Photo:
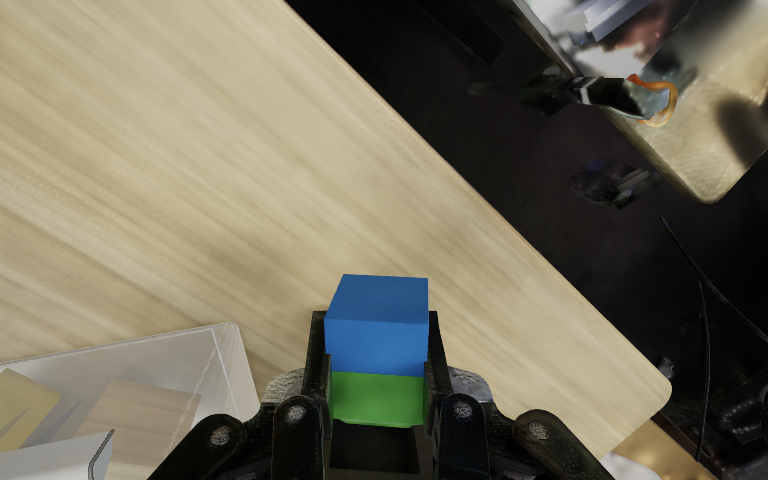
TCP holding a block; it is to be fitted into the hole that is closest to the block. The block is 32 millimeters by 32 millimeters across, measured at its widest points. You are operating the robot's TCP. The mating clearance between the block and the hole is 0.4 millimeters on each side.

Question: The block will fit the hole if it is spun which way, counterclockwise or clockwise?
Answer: counterclockwise

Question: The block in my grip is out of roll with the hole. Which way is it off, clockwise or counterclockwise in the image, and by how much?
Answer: Clockwise, by 8°.

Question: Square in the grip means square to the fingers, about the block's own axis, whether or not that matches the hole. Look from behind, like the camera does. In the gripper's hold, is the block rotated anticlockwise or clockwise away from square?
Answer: It's rotated clockwise by 7 degrees.

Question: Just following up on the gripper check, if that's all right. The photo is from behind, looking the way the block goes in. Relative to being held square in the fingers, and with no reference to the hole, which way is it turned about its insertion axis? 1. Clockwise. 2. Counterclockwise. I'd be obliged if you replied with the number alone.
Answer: 1

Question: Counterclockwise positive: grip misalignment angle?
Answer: -7°

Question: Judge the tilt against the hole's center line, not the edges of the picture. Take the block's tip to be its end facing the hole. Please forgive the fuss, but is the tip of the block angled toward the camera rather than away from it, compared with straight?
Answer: No

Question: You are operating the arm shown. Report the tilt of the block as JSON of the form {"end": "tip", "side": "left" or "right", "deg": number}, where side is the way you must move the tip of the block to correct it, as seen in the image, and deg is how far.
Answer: {"end": "tip", "side": "left", "deg": 8}

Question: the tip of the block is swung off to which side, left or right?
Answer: right

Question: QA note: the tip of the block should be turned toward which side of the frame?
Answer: Left
